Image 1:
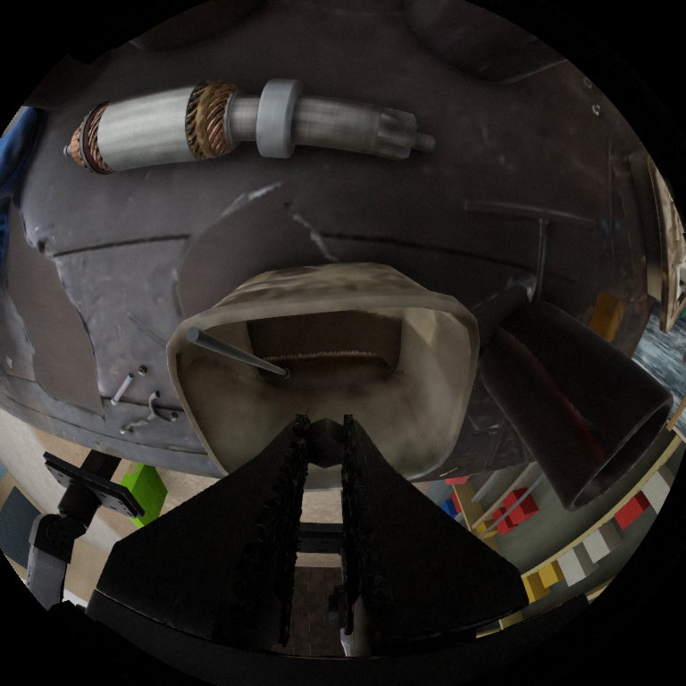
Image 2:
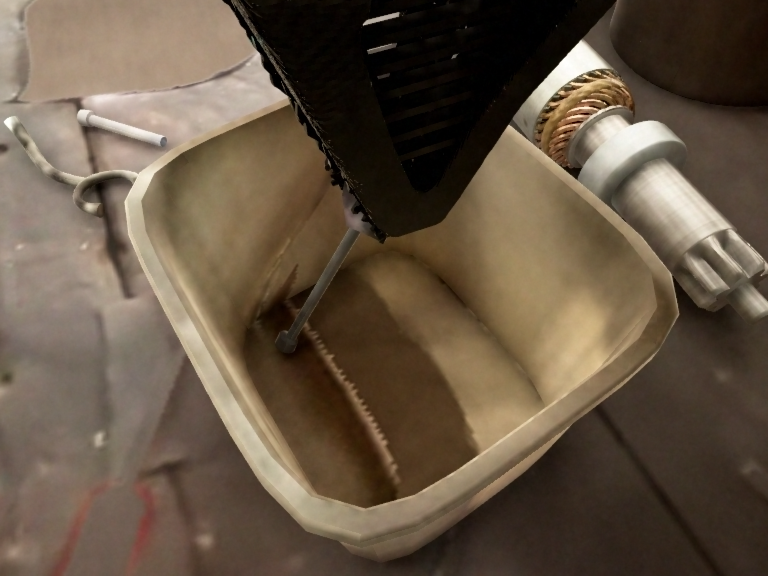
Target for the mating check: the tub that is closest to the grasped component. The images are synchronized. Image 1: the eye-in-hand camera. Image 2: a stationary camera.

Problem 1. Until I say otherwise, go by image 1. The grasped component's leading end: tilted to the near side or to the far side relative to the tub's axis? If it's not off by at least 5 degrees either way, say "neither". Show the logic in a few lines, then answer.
Leading end at (326, 435)
10 mm back along its center line: (324, 455)
If it were straight, that would be at (326, 455)
The difference has a component of 0.4 px to the near side
At about 1.74 px/mm, that's 0.4 / 1.74 = 0.2 mm
Its tail end leans asin(0.2 / 10) = 1° that way, so its leading end points to the far side
Final answer: neither
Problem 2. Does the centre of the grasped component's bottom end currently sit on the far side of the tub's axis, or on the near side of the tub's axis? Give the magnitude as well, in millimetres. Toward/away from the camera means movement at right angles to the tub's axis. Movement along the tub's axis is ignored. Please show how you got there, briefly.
Image 1: leading end at (326, 435), tub at (327, 424)
Image 2: leading end at (381, 212), tub at (380, 234)
Let g be the gap along the axis, d the offset away from image 1's camera, and s the offset to the right in image 1
s ≈ -0.9 mm
In image 1 it looks 4.0 mm out along the axis: 0.71 g + 0.7 d = 4.0
In image 2 it looks 5.2 mm out along the axis: 0.64 g - 0.35 d - 0.69 s = 5.2
Solving: g = 6.6 mm, d = -1.0 mm
Final answer: near side, 1.0 mm
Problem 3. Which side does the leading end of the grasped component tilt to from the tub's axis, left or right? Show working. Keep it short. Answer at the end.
Leading end at (326, 435)
10 mm back along its center line: (324, 455)
If it were straight, that would be at (326, 455)
The difference has a component of 2.0 px left
At about 2.88 px/mm, that's 2.0 / 2.88 = 0.7 mm
Its tail end leans asin(0.7 / 10) = 4° that way, so its leading end points right
Final answer: right
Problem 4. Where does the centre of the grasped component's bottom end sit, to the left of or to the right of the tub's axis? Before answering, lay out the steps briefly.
Leading end at (326, 435), tub at (327, 424)
Gap along the axis ≈ 6.6 mm
Pushed straight in, it lands at (325, 422)
Its miss has a component of 2.2 px left
Scale that way ≈ 2.54 px/mm
Offset = 2.2 / 2.54 = 0.9 mm
Final answer: left
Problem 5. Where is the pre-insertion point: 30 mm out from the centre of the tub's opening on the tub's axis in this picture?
(330, 489)
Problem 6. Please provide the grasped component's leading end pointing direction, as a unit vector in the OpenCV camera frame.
[0.00, -0.46, 0.89]
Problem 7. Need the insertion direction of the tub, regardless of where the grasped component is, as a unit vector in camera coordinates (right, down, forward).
[-0.07, -0.48, 0.88]
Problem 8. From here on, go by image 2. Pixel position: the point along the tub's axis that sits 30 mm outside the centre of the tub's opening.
(375, 136)
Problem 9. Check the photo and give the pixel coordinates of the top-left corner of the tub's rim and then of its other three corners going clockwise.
(116, 180), (409, 55), (700, 300), (326, 565)
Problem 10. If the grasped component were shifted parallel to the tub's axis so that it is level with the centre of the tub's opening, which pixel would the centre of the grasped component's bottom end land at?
(382, 230)
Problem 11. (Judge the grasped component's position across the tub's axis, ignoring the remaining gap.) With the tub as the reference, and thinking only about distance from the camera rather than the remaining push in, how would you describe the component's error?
Further from the camera than the target
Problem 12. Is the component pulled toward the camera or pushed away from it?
pushed
